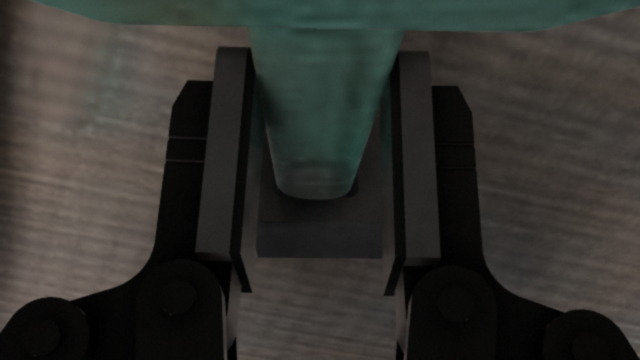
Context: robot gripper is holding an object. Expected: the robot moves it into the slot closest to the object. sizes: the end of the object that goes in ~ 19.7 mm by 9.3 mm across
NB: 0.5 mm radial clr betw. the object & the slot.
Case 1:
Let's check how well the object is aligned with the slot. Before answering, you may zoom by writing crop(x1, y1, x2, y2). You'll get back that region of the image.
crop(220, 30, 430, 240)
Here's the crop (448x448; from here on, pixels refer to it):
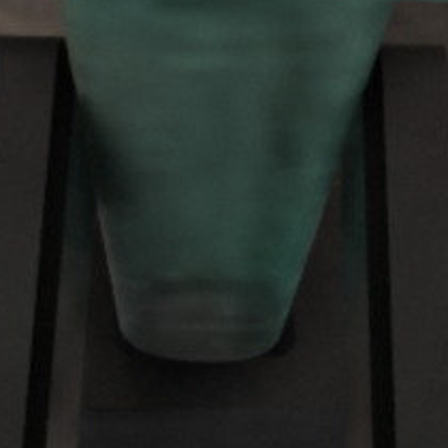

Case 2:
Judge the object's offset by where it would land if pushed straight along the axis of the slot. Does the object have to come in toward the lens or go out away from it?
out

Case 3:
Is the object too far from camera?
No

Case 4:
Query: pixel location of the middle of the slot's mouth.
(204, 313)

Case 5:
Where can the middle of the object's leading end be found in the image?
(202, 327)

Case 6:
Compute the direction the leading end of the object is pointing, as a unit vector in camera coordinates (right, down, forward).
[-0.03, 0.34, 0.94]

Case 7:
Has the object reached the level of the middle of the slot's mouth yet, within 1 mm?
Yes

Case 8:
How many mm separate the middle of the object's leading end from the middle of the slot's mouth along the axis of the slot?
0.1 mm

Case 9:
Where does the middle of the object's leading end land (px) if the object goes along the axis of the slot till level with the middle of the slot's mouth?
(202, 327)

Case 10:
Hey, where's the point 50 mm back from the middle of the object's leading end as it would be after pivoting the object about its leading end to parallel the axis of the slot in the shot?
(206, 132)

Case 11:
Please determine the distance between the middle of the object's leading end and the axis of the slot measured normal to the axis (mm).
1.7 mm
